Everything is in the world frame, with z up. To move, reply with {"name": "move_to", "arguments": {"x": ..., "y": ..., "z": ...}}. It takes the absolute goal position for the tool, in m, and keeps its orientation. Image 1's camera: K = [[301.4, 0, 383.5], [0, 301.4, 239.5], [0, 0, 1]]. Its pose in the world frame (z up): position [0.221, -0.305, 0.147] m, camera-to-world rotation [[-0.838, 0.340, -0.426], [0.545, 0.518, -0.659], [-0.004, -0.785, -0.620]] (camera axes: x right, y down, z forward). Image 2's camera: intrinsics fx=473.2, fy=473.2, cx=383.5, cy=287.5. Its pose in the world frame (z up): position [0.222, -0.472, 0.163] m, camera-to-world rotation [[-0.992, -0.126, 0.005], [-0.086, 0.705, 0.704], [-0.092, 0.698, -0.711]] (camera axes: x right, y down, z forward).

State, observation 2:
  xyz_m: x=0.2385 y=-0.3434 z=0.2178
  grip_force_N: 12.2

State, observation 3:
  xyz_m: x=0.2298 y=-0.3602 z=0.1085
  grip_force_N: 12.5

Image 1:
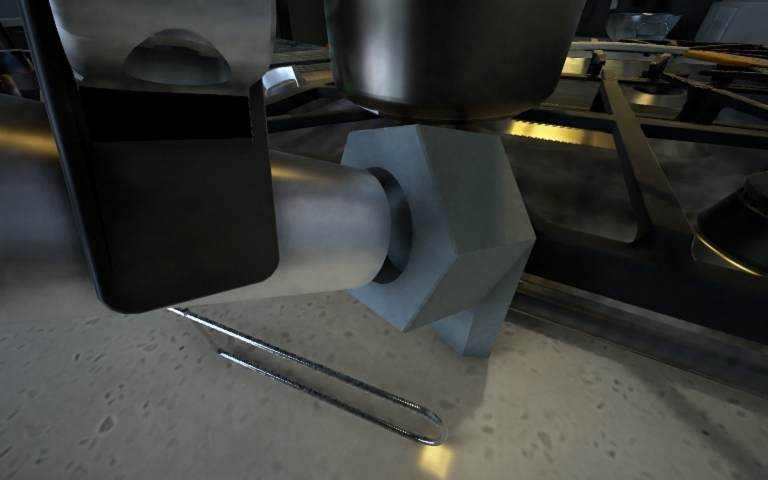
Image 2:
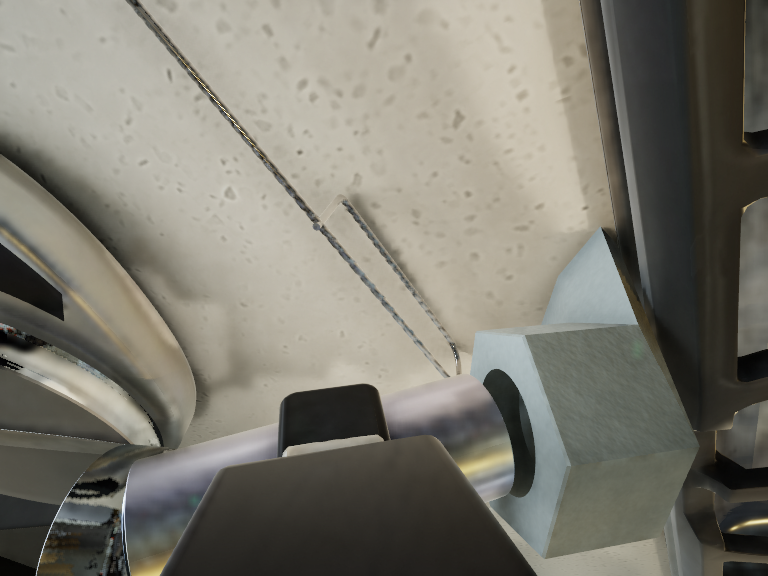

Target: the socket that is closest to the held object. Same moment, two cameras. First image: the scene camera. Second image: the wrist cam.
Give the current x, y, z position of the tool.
x=0.2298 y=-0.3602 z=0.1085

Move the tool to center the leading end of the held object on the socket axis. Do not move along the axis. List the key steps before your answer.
Now at x=0.2298 y=-0.3602 z=0.1085
Move by x=0.0000 y=0.0003 z=0.0001
x: 0.2298 + 0.0000 = 0.2298
y: -0.3602 + 0.0003 = -0.3599
z: 0.1085 + 0.0001 = 0.1086
Answer: {"name": "move_to", "arguments": {"x": 0.2298, "y": -0.3599, "z": 0.1086}}
